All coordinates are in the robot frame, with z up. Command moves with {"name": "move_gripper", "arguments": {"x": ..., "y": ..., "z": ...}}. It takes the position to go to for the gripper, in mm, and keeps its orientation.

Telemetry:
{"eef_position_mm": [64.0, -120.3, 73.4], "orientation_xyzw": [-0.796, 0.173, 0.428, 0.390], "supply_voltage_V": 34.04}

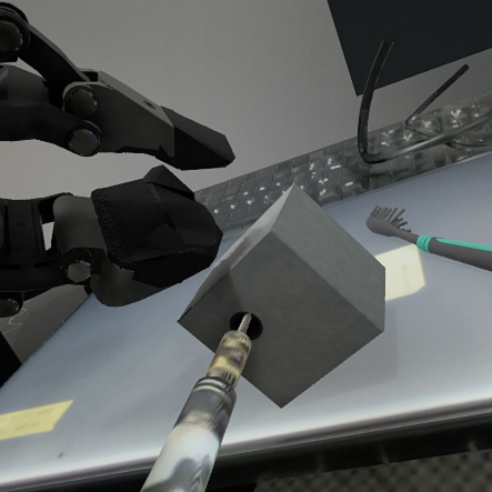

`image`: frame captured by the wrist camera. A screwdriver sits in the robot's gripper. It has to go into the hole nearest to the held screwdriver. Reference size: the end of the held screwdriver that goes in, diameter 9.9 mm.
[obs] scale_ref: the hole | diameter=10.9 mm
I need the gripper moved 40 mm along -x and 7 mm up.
{"name": "move_gripper", "arguments": {"x": 24.0, "y": -120.3, "z": 80.4}}
